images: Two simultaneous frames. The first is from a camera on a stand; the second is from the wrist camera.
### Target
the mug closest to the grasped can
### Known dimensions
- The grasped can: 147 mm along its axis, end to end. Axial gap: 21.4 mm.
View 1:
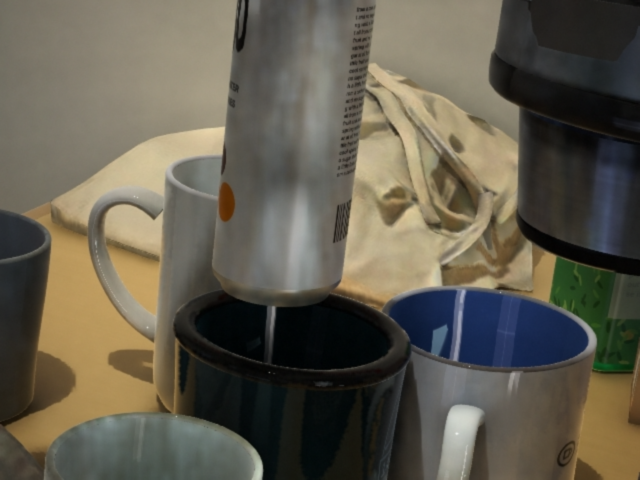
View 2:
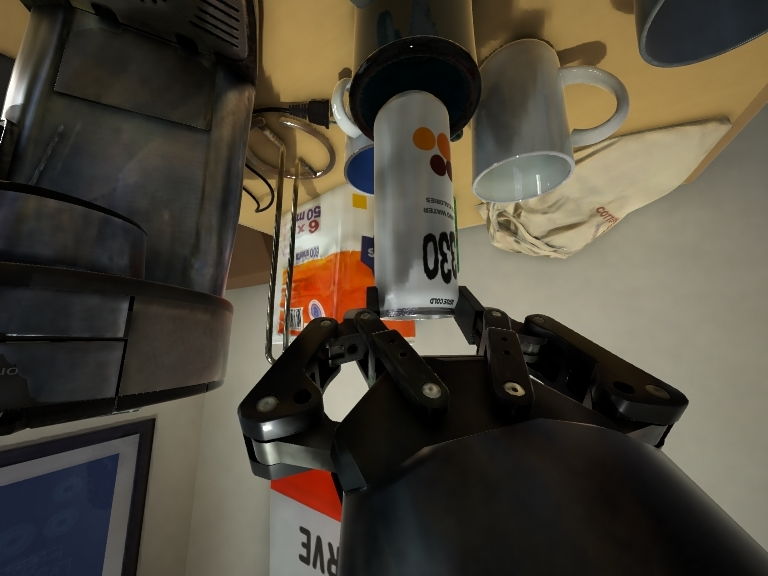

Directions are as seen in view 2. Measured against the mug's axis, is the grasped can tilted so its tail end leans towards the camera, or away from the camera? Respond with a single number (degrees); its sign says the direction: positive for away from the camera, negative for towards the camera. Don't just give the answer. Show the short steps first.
If it were straight, the grasped can would be seen about 48° from end-on
It's seen about 47° from end-on
Its tail end leans 48 - 47 = 1° towards the camera, so its leading end points away from the camera
Answer: -1
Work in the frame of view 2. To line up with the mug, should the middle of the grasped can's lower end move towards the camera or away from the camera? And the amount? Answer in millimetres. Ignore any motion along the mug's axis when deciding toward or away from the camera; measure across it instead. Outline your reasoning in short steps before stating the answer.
View 2: leading end at [410, 117], mug at [412, 108]
View 1: leading end at [275, 288], mug at [292, 328]
Let g be the gap along the axis, d the offset away from view 2's camera, and s the offset to the right in view 2
s ≈ -1.9 mm
In view 2 it looks 5.1 mm out along the axis: 0.72 g + 0.69 d = 5.1
In view 1 it looks -9.1 mm across the axis (right is positive): 0.7 d - 0.72 s = -9.1
Solving: g = 21.4 mm, d = -15.0 mm
Answer: away, 15.0 mm
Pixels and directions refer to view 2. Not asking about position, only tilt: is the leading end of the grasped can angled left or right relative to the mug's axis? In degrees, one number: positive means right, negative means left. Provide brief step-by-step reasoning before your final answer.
Leading end at [410, 117]
50 mm back along its center line: [413, 179]
If it were straight, that would be at [411, 179]
The difference has a component of 2.2 px right
At about 1.43 px/mm, that's 2.2 / 1.43 = 1.5 mm
Its tail end leans asin(1.5 / 50) = 2° that way, so its leading end points left
Answer: -2
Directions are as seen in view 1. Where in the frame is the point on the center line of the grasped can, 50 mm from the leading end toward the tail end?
[285, 173]
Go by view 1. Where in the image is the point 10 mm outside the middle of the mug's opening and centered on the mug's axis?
[295, 306]
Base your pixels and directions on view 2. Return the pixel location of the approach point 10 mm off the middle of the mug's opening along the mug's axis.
[413, 119]
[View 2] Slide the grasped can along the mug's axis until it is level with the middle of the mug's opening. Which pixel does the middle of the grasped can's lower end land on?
[410, 92]
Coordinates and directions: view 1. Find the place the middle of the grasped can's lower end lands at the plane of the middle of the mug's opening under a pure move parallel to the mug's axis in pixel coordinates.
[269, 336]
